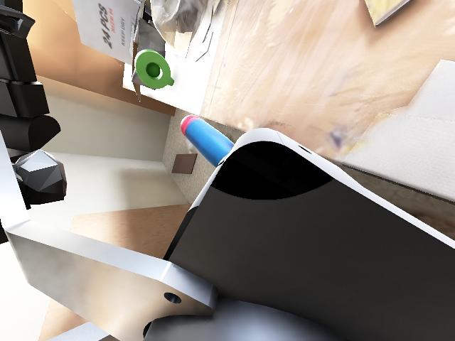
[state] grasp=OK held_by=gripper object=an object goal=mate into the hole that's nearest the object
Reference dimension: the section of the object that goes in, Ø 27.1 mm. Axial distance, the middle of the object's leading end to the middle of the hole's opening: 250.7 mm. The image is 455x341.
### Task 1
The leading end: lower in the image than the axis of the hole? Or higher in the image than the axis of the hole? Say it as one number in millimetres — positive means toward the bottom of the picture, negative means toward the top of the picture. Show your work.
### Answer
Leading end at [188, 123], hole at [154, 71]
Gap along the axis ≈ 250.7 mm
Pushed straight in, it lands at [152, 70]
Its miss has a component of 1.4 px toward the top of the picture
Scale that way ≈ 0.58 px/mm
Offset = 1.4 / 0.58 = 2.4 mm
Final answer: -2.4

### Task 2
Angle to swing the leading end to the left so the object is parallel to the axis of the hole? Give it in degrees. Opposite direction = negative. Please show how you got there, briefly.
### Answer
Leading end at [188, 123]
50 mm back along its center line: [217, 149]
If it were straight, that would be at [205, 148]
The difference has a component of 12.8 px to the right
At about 1.02 px/mm, that's 12.8 / 1.02 = 12.5 mm
Its back end leans asin(12.5 / 50) = 14° that way, so its leading end points to the left
Final answer: -14

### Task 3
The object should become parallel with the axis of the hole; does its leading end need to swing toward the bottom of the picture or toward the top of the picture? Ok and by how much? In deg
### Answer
8 degrees down

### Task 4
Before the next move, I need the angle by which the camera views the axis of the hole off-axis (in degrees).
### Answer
13

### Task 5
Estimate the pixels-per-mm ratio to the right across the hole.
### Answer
0.5

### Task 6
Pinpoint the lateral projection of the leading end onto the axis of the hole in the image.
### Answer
[191, 124]
